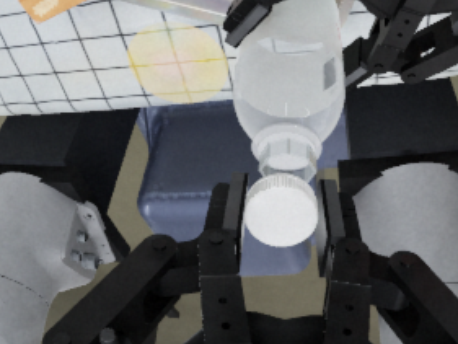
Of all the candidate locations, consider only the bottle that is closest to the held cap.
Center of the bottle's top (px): (287, 170)
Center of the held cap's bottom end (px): (281, 203)
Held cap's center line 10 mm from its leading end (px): (281, 216)
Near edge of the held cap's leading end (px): (281, 172)
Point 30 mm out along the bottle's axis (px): (286, 231)
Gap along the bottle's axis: 11.9 mm
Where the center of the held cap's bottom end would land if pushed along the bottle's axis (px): (282, 180)
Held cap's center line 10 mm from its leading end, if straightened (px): (280, 223)

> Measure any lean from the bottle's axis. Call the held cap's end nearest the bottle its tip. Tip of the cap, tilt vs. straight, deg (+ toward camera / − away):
-24°

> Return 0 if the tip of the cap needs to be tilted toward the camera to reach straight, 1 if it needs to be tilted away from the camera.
0

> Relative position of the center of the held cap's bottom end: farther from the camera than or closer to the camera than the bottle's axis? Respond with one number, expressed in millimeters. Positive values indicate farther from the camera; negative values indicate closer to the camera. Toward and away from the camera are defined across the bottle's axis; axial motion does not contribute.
7.1

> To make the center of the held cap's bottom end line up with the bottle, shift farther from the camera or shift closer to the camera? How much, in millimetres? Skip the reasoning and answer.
7.1 mm closer
